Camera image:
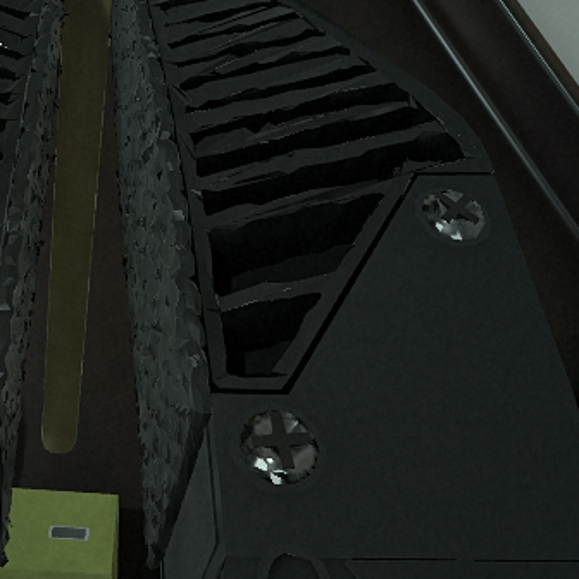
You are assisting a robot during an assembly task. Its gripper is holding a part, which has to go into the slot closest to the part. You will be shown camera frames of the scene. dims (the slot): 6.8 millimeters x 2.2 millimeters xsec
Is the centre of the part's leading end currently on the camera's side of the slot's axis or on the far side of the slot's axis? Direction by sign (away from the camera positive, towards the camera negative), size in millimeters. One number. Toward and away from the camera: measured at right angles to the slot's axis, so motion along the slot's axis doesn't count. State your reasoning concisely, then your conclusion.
Leading end at (58, 450), slot at (68, 532)
Gap along the axis ≈ 31.2 mm
Pushed straight in, it lands at (63, 540)
Its miss has a component of 6.8 px towards the camera
Scale that way ≈ 4.81 px/mm
Offset = 6.8 / 4.81 = 1.4 mm
Final answer: -1.4

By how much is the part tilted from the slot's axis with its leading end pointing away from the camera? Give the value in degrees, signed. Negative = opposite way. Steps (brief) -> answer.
Leading end at (58, 450)
50 mm back along its center line: (73, 226)
If it were straight, that would be at (45, 246)
The difference has a component of 19.9 px away from the camera
At about 4.94 px/mm, that's 19.9 / 4.94 = 4.0 mm
Its rear end leans asin(4.0 / 50) = 5° that way, so its leading end points towards the camera
Final answer: -5
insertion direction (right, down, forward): [-0.02, 0.77, 0.64]
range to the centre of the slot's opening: 19.4 cm
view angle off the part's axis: 38 degrees
